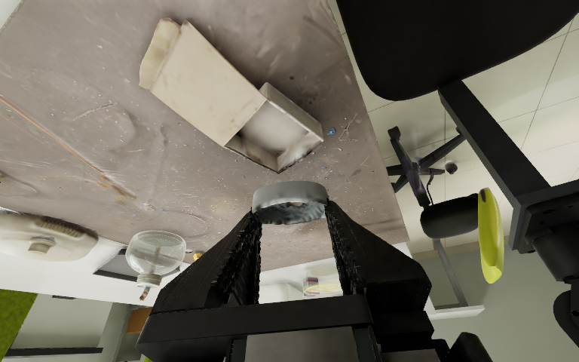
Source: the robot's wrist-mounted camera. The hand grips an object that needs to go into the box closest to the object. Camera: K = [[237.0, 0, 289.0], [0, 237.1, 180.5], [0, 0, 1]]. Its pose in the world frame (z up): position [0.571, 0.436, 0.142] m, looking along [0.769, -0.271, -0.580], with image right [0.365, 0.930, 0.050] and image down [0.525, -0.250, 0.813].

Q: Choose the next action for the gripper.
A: Tilt the object's tail end 2° to the left and 12° nearer to the camera, pivoting on its leading end. Move the object 10.7 mm to the left and 7.9 mm nearer to the camera. Then guide it straight in.
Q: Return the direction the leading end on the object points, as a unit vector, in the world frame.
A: [-0.20, 0.04, -0.98]
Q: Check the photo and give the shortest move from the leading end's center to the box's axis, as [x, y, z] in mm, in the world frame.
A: [-11.3, -7.1, 0.0]
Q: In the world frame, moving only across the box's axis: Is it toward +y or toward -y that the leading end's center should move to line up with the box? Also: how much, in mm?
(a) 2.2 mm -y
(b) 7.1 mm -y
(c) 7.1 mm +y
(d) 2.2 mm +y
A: b
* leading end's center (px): (290, 194)
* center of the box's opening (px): (273, 143)
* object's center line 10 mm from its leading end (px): (292, 209)
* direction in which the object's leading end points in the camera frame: [-0.09, -0.91, 0.40]
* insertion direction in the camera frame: [-0.05, -0.81, 0.58]
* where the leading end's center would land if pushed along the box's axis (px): (288, 150)
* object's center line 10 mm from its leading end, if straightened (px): (291, 208)
